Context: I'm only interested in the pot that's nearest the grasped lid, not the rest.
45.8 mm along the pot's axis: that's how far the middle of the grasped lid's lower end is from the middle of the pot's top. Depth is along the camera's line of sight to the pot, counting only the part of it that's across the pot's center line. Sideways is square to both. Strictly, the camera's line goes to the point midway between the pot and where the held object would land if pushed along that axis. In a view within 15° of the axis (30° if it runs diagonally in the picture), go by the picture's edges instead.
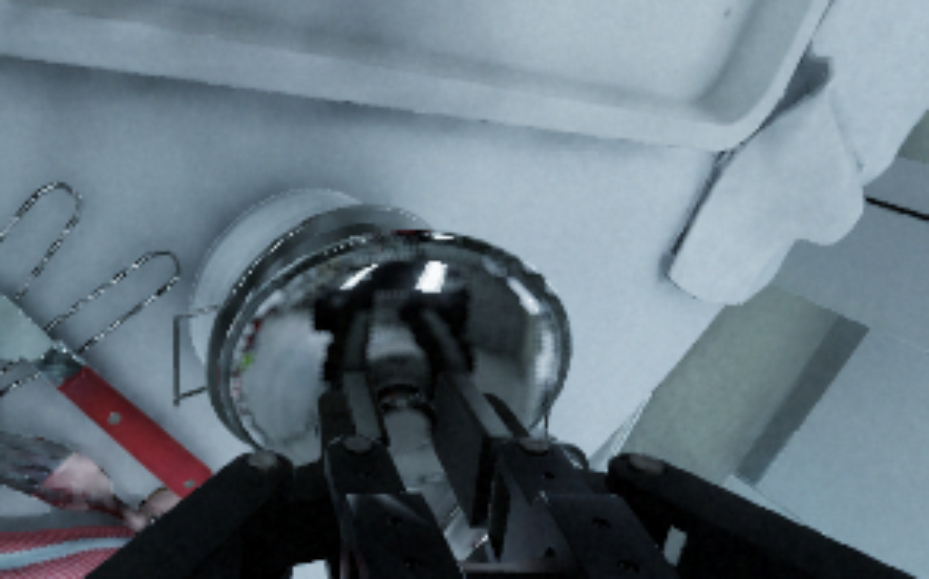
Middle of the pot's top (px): [341, 342]
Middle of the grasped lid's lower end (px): [392, 377]
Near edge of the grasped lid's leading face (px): [293, 259]
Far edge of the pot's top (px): [405, 403]
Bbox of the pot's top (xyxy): [207, 206, 457, 455]
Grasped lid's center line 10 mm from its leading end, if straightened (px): [413, 398]
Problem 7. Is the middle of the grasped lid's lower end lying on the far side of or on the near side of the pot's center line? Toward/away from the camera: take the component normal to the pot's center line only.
Near side
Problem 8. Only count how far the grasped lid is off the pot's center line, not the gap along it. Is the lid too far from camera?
No
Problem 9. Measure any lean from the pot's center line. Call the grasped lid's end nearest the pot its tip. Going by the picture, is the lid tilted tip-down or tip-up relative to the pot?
tip-up
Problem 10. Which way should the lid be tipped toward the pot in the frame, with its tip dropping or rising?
dropping
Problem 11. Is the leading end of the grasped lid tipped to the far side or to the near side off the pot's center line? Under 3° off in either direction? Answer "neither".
Far side
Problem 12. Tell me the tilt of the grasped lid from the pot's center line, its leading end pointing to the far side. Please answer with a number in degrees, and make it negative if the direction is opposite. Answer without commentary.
12
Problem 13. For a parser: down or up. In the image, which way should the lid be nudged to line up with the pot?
down
